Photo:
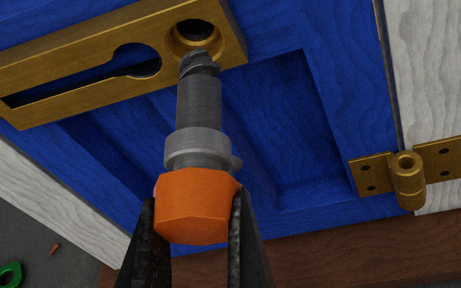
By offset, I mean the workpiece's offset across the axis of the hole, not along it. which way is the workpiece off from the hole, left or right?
right

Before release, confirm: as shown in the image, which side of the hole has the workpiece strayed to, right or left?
Right

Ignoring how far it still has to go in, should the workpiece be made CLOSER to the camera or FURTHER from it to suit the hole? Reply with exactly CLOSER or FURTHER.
FURTHER

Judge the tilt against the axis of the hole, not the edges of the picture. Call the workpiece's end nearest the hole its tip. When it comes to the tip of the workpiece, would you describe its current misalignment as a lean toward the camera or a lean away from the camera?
Toward

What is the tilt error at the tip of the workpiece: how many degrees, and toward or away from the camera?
8° toward the camera

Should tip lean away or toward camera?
away
